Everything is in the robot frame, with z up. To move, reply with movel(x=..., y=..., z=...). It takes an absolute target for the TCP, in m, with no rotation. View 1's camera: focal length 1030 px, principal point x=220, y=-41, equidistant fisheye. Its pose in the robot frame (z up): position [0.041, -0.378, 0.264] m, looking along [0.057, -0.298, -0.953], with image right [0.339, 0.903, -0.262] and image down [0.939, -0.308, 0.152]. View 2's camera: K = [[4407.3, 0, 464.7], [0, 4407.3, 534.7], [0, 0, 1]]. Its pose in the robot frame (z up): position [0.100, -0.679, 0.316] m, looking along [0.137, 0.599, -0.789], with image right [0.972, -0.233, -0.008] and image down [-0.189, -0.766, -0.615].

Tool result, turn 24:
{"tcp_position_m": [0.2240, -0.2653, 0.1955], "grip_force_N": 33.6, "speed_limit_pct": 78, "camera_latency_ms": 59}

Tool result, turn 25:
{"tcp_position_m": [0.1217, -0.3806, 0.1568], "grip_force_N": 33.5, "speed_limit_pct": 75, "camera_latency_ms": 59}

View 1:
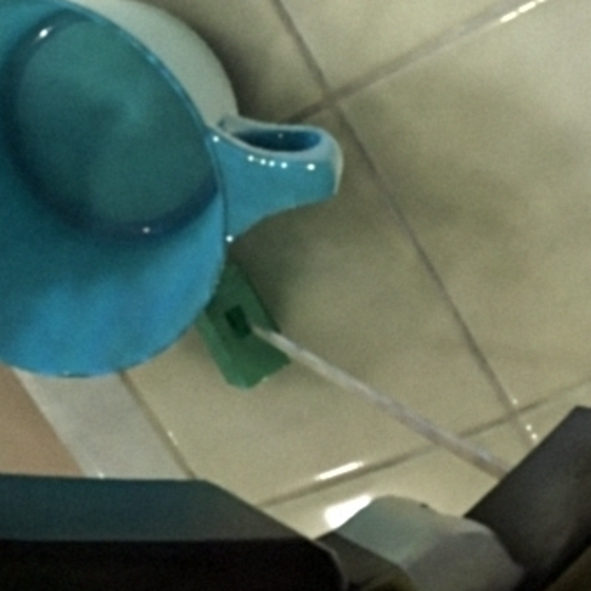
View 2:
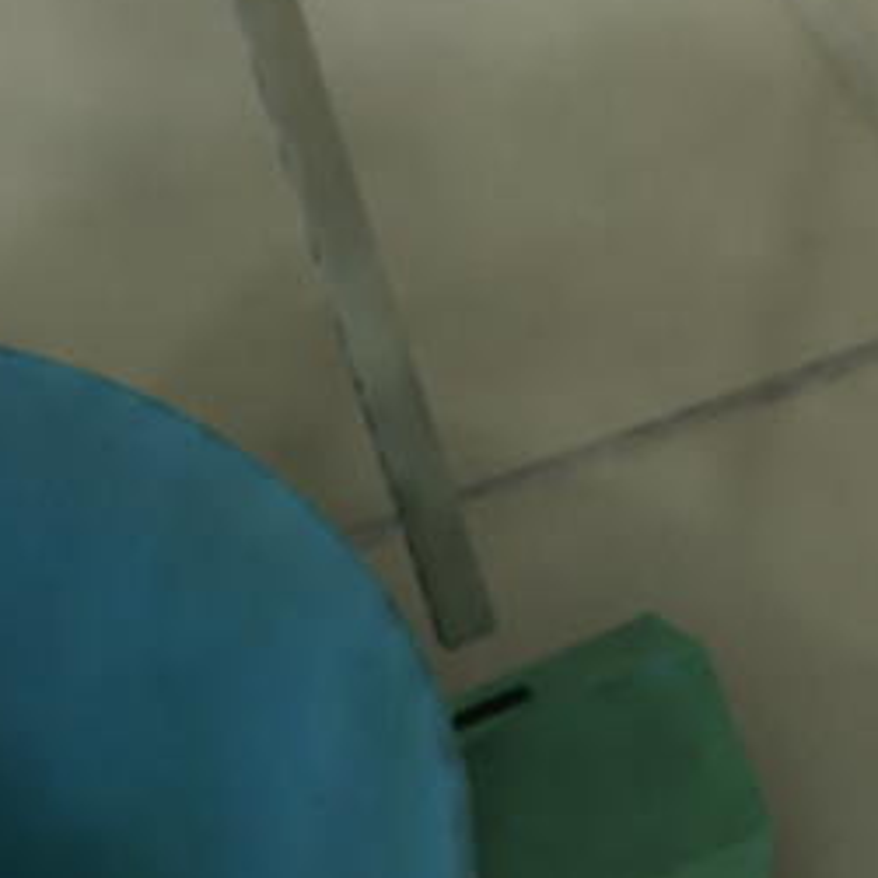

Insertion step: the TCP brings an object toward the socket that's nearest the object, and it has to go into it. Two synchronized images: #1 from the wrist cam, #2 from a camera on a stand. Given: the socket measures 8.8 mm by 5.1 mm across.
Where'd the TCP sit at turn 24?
[0.2240, -0.2653, 0.1955]
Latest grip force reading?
33.5 N
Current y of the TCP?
-0.3806 m
